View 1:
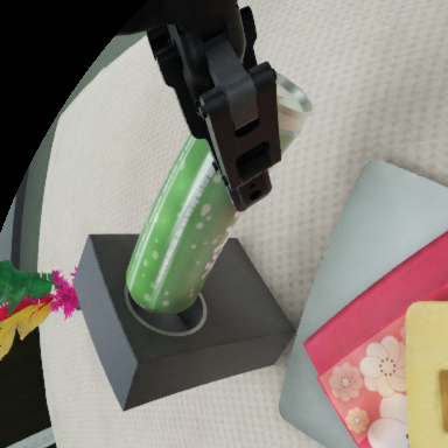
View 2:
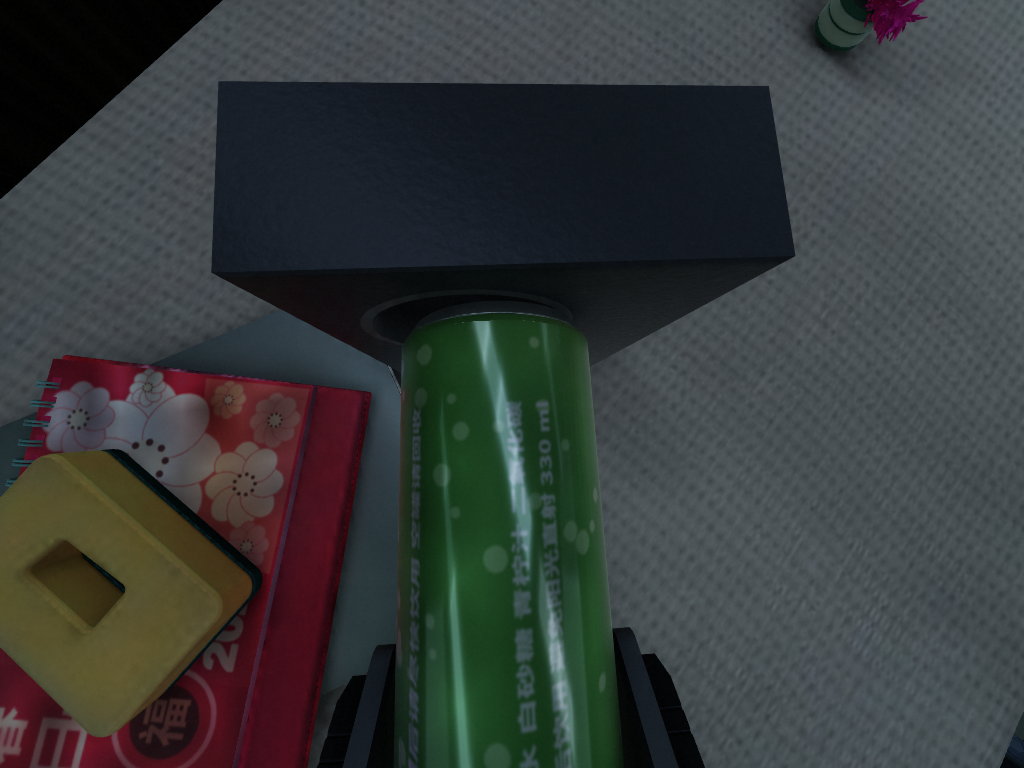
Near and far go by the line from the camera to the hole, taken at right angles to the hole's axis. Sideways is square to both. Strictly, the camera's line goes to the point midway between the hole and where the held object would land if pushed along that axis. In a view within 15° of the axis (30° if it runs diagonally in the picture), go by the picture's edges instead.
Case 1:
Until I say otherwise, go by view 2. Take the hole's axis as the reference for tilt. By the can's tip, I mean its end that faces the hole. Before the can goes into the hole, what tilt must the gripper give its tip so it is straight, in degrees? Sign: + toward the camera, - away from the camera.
+4.3°

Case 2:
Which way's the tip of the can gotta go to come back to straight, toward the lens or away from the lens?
Toward

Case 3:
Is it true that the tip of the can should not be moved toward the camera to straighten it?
No

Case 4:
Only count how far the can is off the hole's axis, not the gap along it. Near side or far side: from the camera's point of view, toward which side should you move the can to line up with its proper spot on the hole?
Far side

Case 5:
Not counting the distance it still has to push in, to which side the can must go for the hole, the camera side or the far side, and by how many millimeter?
To the far side, 4 mm.

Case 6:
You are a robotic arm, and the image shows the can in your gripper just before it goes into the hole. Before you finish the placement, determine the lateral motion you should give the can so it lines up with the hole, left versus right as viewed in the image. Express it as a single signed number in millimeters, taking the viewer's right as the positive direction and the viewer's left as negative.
-8 mm

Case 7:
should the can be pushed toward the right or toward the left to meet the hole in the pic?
toward the left

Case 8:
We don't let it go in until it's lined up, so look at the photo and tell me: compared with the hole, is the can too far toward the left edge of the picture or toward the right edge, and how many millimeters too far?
Toward the right edge, 8 mm
